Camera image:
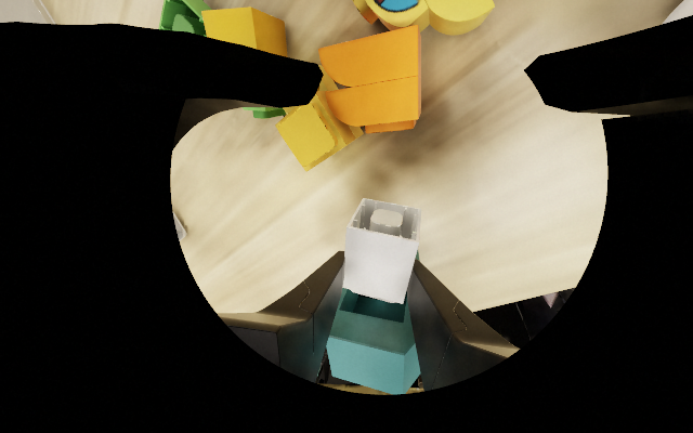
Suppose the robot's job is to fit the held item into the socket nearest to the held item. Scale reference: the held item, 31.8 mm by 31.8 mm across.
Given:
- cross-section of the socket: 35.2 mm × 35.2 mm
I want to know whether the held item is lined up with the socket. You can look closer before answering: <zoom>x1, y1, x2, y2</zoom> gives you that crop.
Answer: <zoom>280, 200, 440, 360</zoom>
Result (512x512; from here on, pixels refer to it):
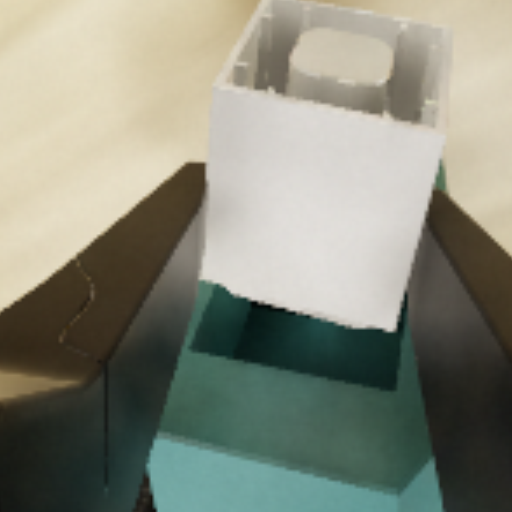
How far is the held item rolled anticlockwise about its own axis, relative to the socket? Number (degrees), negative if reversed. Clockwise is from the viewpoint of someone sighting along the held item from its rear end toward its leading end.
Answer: 1
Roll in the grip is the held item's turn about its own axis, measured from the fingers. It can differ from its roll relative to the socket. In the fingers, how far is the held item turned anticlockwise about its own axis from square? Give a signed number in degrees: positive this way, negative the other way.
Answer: -10
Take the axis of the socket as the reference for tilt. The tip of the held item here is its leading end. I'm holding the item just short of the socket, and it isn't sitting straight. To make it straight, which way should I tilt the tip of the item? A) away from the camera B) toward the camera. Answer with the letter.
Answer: B
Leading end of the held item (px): [308, 256]
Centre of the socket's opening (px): [308, 293]
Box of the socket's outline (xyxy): [187, 219, 414, 392]
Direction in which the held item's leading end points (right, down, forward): [-0.05, 0.86, 0.51]
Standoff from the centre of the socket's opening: 9 mm
